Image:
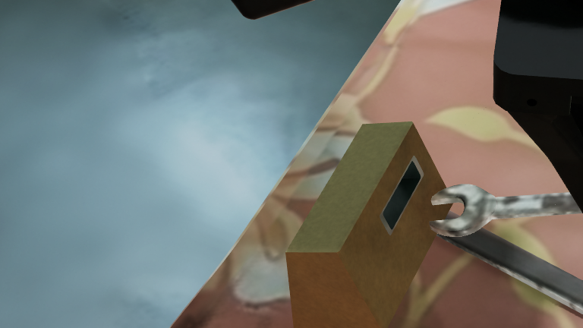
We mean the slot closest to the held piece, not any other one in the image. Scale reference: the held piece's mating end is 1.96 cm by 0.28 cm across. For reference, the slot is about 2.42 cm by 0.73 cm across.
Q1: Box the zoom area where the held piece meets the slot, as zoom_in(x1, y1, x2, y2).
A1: zoom_in(263, 8, 583, 328)
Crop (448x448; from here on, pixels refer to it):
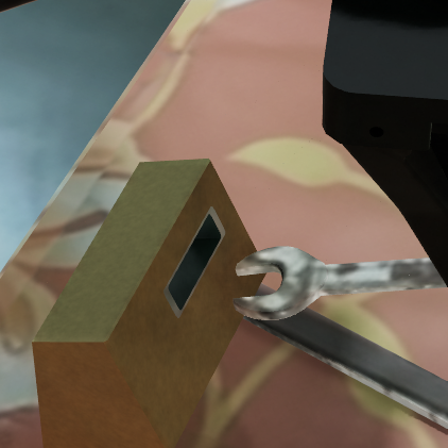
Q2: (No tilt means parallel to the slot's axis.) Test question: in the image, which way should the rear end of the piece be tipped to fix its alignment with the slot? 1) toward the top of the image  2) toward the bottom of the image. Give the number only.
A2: 2
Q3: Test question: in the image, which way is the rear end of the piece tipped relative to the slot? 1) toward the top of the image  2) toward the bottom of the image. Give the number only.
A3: 1
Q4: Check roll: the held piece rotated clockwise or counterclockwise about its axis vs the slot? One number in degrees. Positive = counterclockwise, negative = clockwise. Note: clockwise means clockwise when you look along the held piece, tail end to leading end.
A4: 7
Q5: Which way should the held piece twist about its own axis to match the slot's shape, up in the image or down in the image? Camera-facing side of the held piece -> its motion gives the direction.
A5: up
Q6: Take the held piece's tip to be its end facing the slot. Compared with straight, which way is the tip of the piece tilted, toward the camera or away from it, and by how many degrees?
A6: Toward the camera, 17°
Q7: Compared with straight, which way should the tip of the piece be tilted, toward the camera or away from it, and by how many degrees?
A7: Away from the camera, 17°
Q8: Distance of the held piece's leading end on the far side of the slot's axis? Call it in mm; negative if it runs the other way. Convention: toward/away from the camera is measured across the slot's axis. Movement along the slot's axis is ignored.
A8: 9.3
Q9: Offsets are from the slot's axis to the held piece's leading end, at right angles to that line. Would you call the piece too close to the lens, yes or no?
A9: No
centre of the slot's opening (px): [195, 261]
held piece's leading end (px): [234, 285]
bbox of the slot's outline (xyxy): [167, 212, 222, 311]
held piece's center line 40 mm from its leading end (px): [412, 275]
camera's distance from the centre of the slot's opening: 51.2 cm
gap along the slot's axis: 4.2 mm
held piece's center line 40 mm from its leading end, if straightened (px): [393, 283]
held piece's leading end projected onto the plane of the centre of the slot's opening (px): [218, 286]
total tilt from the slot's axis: 17°
